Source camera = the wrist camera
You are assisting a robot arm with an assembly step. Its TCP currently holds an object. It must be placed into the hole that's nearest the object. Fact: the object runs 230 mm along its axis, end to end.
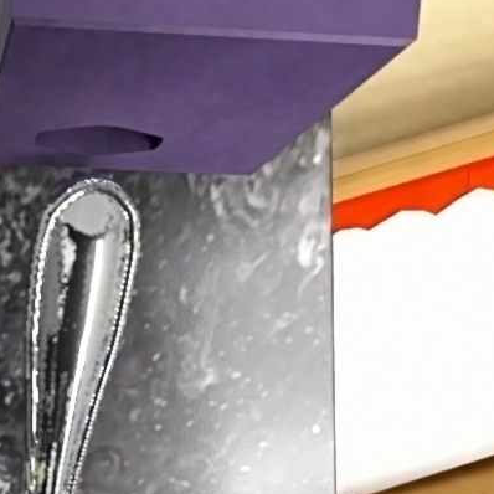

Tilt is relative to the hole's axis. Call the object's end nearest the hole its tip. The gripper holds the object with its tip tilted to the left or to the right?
The tip is tilted to the right.
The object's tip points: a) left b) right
b
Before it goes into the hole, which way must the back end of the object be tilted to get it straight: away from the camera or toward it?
The back end must be tilted 26° toward the camera.
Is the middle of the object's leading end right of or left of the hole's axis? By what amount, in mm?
0 mm
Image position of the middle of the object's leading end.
(95, 175)
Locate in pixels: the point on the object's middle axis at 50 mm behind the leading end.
(58, 439)
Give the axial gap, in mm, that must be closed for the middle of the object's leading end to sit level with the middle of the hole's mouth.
6 mm
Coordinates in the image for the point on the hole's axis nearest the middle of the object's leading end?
(96, 175)
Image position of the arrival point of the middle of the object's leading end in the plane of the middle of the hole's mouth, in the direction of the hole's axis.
(97, 140)
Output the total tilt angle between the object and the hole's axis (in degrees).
26 deg
